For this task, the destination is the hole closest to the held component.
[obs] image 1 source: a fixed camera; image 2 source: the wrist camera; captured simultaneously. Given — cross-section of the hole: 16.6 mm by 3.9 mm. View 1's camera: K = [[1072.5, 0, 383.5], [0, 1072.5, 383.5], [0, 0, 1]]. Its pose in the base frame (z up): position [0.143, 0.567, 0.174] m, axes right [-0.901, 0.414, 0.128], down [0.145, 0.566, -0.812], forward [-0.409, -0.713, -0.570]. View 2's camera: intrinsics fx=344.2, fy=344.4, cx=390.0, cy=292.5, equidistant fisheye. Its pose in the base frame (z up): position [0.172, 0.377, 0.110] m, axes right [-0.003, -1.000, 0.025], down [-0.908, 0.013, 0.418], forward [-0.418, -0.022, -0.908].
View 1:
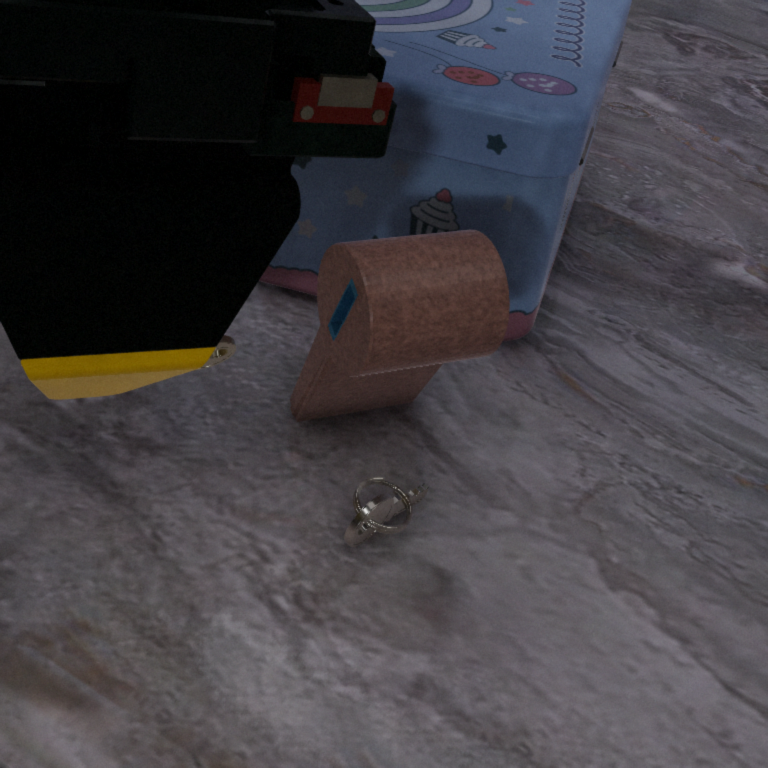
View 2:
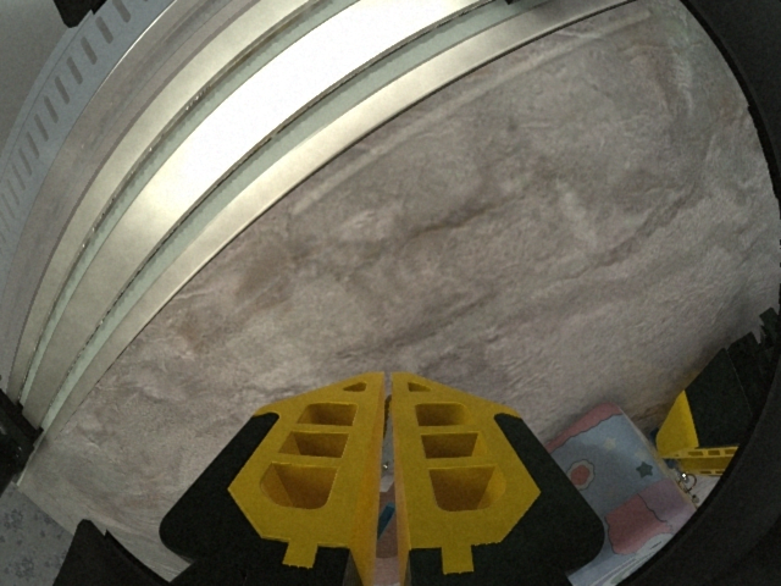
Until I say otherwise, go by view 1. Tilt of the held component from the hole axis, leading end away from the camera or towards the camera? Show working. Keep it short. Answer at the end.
Leading end at (235, 344)
10 mm back along its center line: (191, 356)
If it were straight, that would be at (191, 350)
The difference has a component of 2.6 px away from the camera
At about 1.14 px/mm, that's 2.6 / 1.14 = 2.3 mm
Its tail end leans asin(2.3 / 10) = 13° that way, so its leading end points towards the camera
Answer: Towards

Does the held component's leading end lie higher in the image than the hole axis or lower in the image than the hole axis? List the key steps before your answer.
Leading end at (235, 344), hole at (342, 310)
Gap along the axis ≈ 25.0 mm
Pushed straight in, it lands at (338, 330)
Its miss has a component of 19.1 px down in the image
Scale that way ≈ 4.35 px/mm
Offset = 19.1 / 4.35 = 4.4 mm
Answer: Lower

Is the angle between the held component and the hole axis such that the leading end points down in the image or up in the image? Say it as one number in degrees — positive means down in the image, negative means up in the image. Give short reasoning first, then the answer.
Leading end at (235, 344)
10 mm back along its center line: (191, 356)
If it were straight, that would be at (191, 350)
The difference has a component of 6.2 px down in the image
At about 4.56 px/mm, that's 6.2 / 4.56 = 1.4 mm
Its tail end leans asin(1.4 / 10) = 8° that way, so its leading end points up in the image
Answer: -8

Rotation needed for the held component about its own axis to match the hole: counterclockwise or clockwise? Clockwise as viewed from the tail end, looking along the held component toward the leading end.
Counterclockwise

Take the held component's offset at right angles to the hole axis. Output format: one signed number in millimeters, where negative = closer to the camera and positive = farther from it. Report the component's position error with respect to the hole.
3.8

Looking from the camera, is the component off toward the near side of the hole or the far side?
Far side
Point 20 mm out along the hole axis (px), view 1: (259, 321)
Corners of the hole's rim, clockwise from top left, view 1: (349, 283), (355, 298), (335, 336), (330, 322)
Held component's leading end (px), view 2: (381, 475)
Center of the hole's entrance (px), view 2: (381, 523)
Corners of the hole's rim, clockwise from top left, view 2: (386, 505), (395, 508), (376, 542), (366, 538)
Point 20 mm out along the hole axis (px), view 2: (380, 497)
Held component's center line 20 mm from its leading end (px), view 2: (387, 427)
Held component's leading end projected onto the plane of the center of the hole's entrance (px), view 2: (383, 510)

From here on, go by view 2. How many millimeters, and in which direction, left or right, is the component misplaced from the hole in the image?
0.7 mm, right

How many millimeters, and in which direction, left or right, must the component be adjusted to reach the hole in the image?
0.7 mm, left
